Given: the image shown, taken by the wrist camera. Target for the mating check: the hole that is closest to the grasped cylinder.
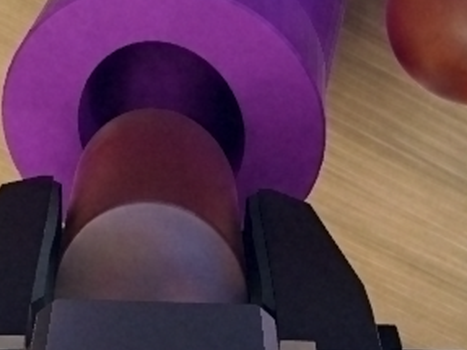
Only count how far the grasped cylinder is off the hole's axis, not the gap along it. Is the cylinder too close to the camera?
No.
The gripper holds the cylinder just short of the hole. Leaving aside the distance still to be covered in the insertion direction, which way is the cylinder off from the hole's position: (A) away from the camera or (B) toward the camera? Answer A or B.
A
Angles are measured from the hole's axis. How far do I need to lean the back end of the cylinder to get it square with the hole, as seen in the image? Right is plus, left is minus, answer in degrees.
-6°
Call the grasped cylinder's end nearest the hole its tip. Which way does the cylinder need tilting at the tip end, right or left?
Right
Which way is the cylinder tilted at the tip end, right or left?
Left
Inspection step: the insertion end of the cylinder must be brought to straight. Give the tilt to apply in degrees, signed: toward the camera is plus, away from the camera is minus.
9°
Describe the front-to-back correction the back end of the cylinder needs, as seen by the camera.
Leaning away from the camera
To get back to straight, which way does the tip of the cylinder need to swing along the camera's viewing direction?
Toward the camera
